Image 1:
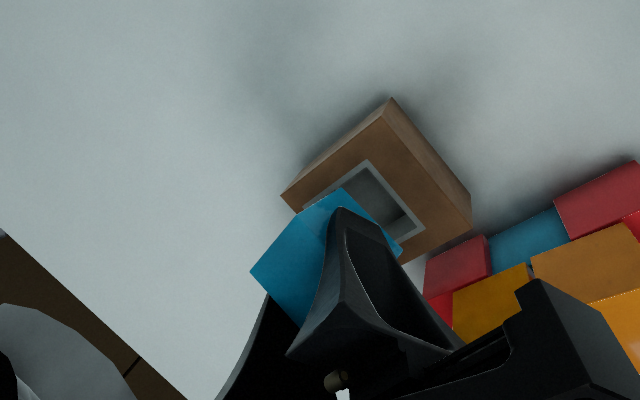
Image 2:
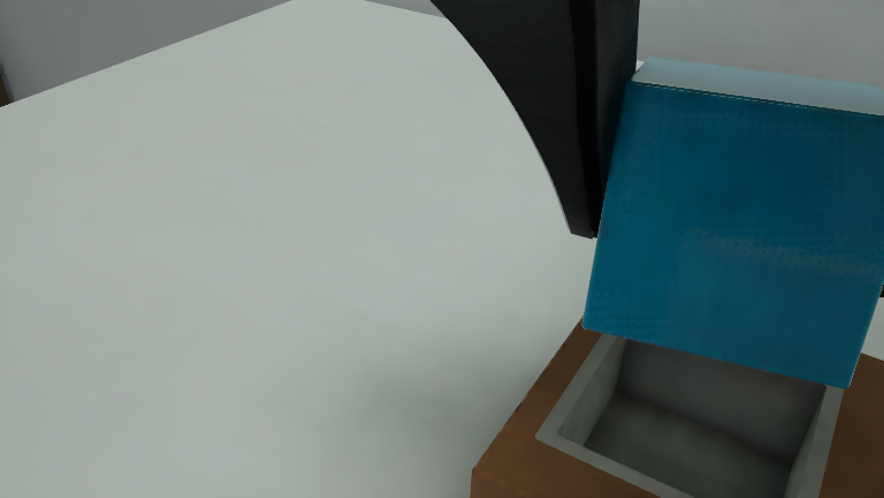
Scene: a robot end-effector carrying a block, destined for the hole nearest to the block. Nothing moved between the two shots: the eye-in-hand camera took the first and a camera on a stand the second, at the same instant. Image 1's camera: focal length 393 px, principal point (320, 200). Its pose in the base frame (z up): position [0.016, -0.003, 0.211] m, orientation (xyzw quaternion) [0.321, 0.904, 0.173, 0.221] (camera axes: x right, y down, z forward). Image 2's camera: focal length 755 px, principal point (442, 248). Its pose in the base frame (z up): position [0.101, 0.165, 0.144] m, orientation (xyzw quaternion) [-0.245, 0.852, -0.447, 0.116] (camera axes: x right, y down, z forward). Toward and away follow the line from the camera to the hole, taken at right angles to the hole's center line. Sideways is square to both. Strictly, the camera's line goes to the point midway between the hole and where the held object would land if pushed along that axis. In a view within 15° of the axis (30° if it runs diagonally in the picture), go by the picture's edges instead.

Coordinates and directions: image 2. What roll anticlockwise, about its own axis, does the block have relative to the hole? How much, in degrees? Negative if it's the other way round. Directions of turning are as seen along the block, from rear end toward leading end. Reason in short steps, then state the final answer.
Across its leading end, its midline runs from (597, 285) to (830, 335)
Matched to the hole, that would run from (602, 278) to (831, 344)
So it's rolled about 12° anticlockwise
Answer: 12
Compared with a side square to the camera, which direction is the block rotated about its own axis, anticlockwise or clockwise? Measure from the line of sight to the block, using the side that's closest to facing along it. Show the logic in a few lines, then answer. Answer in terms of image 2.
Across its leading end, its midline runs from (597, 285) to (830, 335)
Square to the camera, that would run from (599, 282) to (831, 339)
So it's rolled about 5° anticlockwise
Answer: anticlockwise
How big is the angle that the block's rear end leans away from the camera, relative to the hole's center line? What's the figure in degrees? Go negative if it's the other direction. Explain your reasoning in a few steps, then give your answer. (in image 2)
If it were straight, the block would be seen about 54° from end-on
It's seen about 68° from end-on
Its rear end leans 68 - 54 = 14° further from the camera, so its leading end points nearer to the camera
Answer: 14
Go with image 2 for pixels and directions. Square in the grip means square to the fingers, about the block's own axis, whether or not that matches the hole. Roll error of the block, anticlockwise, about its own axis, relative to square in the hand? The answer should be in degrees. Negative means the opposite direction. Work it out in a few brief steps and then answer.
Across its leading end, its midline runs from (597, 285) to (830, 335)
Square in the fingers, that would run from (598, 285) to (830, 335)
So it's rolled about 1° anticlockwise
Answer: 1
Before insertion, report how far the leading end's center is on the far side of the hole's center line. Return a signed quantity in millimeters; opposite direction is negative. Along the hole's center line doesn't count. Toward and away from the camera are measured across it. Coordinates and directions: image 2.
0.8
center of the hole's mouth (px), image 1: (361, 217)
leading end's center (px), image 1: (346, 243)
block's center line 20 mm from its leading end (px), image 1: (326, 261)
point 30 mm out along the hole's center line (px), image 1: (348, 249)
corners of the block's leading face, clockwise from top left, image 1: (341, 186), (404, 249), (351, 295), (297, 237)
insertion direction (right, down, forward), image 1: [0.29, -0.46, 0.84]
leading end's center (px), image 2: (709, 309)
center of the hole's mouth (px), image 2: (696, 408)
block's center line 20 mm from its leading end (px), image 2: (736, 200)
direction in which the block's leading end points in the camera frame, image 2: [-0.09, 0.93, 0.36]
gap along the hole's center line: 22.8 mm
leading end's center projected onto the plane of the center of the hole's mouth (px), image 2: (683, 401)
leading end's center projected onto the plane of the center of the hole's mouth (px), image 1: (356, 219)
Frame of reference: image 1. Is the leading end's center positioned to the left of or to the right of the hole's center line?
left
